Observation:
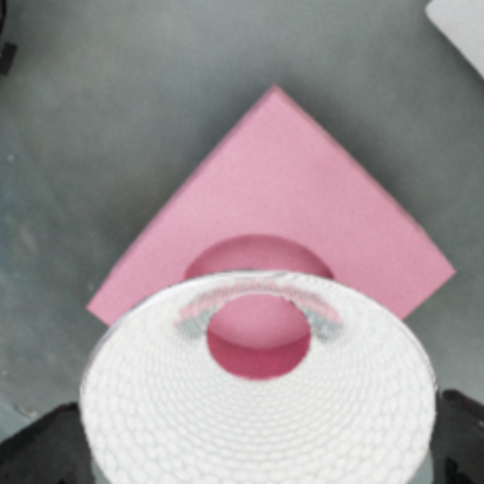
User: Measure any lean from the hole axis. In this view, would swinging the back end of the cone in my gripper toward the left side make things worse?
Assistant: No
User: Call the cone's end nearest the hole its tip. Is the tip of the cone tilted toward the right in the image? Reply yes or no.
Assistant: no
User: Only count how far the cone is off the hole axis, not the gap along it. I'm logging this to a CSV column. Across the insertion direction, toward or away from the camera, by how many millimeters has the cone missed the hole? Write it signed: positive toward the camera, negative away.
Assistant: 6.7
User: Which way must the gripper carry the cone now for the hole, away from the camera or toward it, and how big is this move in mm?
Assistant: Away from the camera, 6.7 mm.
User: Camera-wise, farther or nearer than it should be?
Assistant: Nearer
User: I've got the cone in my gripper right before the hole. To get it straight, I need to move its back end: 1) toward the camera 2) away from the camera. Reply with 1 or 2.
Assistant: 2
